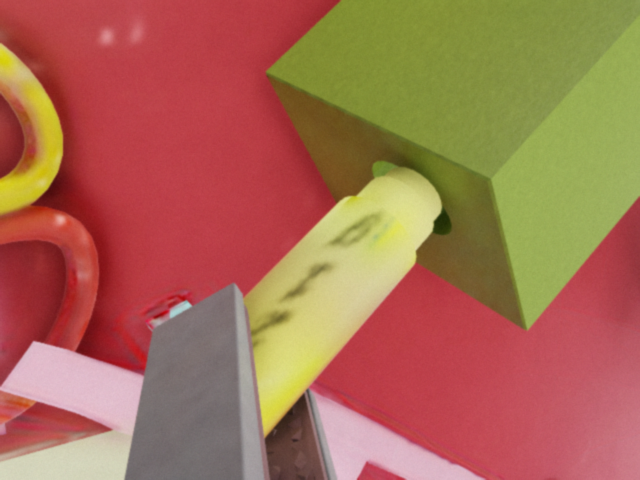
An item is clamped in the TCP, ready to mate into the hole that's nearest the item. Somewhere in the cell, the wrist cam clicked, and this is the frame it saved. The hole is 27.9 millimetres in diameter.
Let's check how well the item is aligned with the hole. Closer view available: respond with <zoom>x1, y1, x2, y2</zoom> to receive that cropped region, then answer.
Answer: <zoom>180, 30, 510, 360</zoom>
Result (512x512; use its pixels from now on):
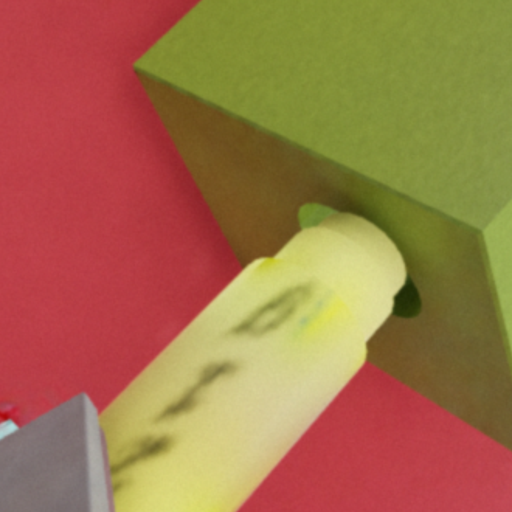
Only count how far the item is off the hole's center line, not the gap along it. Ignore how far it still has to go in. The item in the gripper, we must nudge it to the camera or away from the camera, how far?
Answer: Away from the camera, 10.3 mm.
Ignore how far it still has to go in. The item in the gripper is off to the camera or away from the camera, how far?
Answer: To the camera, 10.3 mm.
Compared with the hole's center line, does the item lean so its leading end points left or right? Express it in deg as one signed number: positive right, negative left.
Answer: 0
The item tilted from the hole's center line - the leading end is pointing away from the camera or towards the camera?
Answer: away
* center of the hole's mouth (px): x=358, y=262
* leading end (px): x=362, y=254
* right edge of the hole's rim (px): x=417, y=316
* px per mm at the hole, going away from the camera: 1.9
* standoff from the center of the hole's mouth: 2.3 mm
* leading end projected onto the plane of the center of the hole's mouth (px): x=370, y=244
